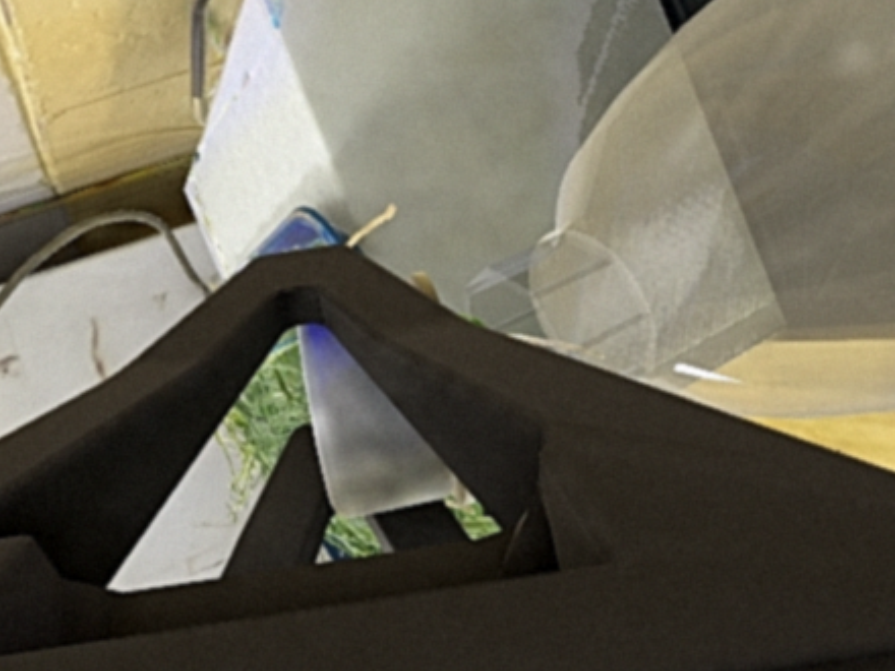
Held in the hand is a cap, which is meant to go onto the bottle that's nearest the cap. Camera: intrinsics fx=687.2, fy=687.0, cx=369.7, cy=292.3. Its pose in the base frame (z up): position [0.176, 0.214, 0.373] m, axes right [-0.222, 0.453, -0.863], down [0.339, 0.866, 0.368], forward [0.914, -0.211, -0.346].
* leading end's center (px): (443, 385)
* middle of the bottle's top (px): (513, 348)
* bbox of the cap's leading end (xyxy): [417, 271, 476, 502]
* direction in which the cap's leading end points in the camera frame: [0.98, -0.19, 0.06]
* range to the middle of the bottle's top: 10.4 cm
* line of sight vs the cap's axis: 82.1°
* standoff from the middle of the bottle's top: 12.7 mm
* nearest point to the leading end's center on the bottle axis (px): (442, 383)
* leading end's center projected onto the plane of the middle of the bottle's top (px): (514, 349)
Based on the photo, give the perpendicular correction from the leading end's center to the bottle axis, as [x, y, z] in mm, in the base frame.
[0.0, -0.2, 0.0]
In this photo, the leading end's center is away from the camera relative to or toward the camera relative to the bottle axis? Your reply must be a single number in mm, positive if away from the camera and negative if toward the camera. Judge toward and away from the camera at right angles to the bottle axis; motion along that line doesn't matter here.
-0.1
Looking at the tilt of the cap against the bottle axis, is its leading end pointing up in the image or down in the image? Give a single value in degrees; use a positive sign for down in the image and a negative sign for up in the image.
14.6
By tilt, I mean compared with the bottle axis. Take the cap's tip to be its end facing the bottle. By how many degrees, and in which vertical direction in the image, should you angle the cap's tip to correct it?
14.6° up
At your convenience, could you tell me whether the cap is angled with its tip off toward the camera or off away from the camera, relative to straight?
Toward
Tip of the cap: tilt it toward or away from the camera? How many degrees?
Away, 14.4°
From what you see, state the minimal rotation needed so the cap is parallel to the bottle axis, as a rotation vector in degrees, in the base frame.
[-15, -13, 0]
